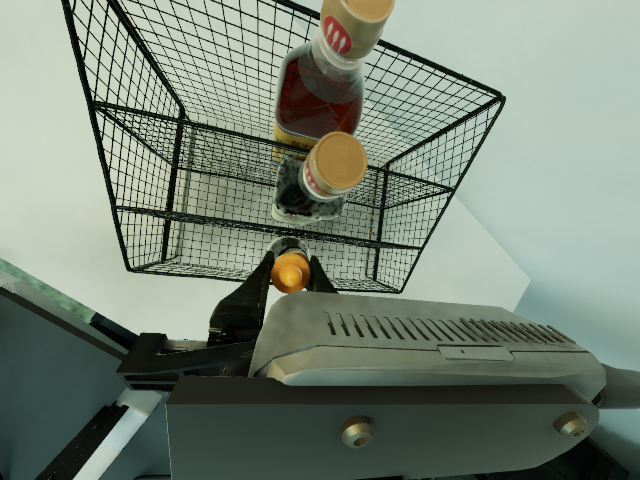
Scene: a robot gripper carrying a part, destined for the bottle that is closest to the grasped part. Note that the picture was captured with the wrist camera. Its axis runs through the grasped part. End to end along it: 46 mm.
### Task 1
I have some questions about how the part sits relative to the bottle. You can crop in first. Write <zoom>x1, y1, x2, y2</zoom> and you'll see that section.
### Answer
<zoom>240, 230, 340, 330</zoom>
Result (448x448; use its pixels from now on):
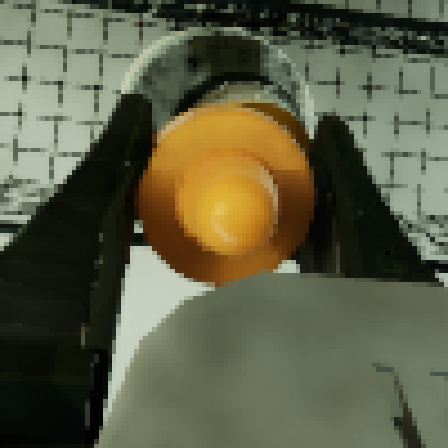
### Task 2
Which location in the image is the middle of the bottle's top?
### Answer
(255, 159)
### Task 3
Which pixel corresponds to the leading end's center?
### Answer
(222, 187)
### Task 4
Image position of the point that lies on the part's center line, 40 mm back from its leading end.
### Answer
(237, 216)
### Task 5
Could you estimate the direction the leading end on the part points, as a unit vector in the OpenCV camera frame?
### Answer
[-0.20, 0.05, 0.98]
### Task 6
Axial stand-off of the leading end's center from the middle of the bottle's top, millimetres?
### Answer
Can't tell exactly from nearly end-on: about 19 to 40 mm. A look from the side would help.
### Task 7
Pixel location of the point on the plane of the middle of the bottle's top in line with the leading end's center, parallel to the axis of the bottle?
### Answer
(209, 167)
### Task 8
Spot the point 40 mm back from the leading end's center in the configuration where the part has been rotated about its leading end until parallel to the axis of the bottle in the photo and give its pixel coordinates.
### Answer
(253, 235)
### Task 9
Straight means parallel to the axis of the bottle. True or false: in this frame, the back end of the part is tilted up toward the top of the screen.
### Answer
True
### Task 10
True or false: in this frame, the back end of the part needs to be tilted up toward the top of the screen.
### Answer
False
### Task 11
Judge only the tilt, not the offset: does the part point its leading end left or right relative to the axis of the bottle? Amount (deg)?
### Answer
Right, 3°
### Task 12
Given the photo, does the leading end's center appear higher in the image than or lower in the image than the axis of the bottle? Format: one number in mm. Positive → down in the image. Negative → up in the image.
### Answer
1.4
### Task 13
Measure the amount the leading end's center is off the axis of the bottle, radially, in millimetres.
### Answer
10.0 mm
